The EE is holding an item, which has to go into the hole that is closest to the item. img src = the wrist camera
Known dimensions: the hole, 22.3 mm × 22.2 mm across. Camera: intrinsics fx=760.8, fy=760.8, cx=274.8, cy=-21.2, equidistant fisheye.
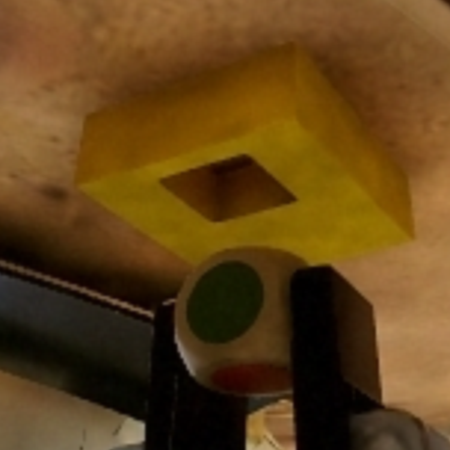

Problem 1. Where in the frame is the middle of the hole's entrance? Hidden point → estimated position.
x=228, y=191
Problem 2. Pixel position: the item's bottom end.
x=255, y=271
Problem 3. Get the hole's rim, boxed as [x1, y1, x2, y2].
[154, 152, 300, 223]
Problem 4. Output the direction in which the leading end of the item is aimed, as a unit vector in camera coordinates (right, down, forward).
[-0.01, -0.64, 0.76]
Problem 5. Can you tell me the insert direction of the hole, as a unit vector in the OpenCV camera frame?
[-0.01, -0.70, 0.72]
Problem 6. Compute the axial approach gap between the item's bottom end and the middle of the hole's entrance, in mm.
22.9 mm
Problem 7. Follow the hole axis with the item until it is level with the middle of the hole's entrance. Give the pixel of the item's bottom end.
x=256, y=165
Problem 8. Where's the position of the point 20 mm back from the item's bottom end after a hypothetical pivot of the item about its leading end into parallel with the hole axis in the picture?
x=254, y=375
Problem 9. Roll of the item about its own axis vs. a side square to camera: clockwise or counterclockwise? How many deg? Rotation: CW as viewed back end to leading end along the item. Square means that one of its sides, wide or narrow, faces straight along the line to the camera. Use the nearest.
Counterclockwise, 29°
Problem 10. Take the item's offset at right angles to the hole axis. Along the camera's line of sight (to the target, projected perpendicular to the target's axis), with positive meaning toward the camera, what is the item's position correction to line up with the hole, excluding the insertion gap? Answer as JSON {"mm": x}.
{"mm": -10.6}
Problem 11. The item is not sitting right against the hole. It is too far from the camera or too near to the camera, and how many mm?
Too near to the camera, by 10.6 mm.
